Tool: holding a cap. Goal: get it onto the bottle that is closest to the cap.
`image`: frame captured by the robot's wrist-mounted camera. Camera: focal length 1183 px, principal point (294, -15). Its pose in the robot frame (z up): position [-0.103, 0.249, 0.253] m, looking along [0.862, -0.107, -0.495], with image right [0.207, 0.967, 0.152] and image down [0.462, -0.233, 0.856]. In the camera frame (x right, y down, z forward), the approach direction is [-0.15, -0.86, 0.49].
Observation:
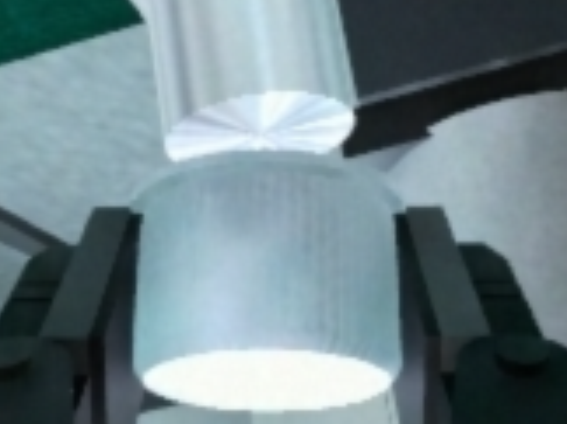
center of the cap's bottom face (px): (268, 205)
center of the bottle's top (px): (260, 136)
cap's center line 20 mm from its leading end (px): (267, 365)
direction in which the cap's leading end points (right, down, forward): [0.00, -0.85, 0.53]
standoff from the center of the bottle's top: 12 mm
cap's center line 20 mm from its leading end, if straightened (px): (292, 364)

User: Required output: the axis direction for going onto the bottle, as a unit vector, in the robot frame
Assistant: [0.00, 0.00, -1.00]

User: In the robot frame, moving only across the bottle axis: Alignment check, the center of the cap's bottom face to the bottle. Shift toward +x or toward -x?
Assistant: +x

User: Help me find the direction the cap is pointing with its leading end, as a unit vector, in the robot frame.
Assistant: [0.07, 0.14, -0.99]

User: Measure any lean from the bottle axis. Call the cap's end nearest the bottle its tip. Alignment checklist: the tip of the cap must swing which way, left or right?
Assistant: left

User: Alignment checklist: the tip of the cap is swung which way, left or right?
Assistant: right

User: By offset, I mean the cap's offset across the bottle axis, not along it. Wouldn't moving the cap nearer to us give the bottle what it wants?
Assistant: No

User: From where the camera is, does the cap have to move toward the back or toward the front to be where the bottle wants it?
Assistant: back

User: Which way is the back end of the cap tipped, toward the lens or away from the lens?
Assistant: Toward the lens

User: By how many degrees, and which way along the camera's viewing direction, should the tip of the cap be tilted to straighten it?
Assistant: 2° toward the camera

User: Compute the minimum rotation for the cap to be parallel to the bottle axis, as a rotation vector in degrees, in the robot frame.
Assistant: [-8, 4, 0]
